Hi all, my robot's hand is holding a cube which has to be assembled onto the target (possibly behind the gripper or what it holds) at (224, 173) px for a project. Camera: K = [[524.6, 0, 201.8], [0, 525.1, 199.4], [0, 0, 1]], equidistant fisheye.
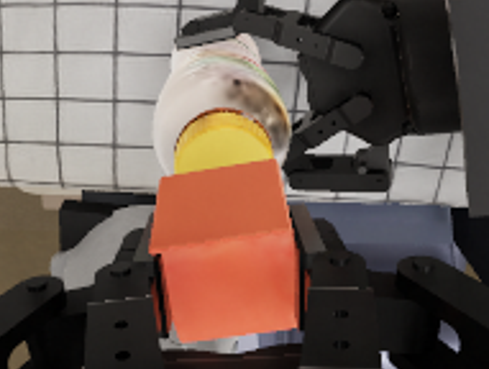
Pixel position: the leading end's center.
[227, 214]
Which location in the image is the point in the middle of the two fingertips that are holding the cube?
[229, 246]
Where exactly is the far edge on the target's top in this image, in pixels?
[227, 217]
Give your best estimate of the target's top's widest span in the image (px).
99 px
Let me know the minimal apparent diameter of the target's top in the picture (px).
90 px
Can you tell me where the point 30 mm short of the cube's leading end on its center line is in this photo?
[230, 280]
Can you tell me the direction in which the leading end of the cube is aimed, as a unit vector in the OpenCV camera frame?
[0.01, -0.56, 0.83]
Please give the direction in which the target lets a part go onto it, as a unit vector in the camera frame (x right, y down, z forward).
[0.01, -0.46, 0.89]
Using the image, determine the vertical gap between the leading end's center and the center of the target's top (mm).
37 mm
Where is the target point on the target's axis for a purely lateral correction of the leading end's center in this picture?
[228, 223]
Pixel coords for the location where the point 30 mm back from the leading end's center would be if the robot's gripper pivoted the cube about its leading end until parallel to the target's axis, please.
[231, 270]
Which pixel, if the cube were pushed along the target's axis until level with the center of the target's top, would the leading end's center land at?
[224, 165]
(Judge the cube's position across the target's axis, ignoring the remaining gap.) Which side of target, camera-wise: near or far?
Near.
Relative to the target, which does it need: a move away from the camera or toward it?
away
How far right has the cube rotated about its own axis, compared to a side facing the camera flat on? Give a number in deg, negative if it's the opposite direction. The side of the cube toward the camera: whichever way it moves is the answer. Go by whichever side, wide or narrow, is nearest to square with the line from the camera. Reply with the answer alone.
-8
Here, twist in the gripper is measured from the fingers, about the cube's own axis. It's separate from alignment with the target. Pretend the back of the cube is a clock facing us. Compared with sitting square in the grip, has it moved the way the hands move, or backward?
It has moved backward, 7°.
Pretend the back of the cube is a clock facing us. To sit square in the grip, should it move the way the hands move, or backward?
It should move the way the hands move, 7°.
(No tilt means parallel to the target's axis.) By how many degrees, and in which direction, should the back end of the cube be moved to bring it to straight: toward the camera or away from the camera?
7°, toward the camera
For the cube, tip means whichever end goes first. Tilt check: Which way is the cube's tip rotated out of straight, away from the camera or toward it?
The tip is rotated 7° toward the camera.
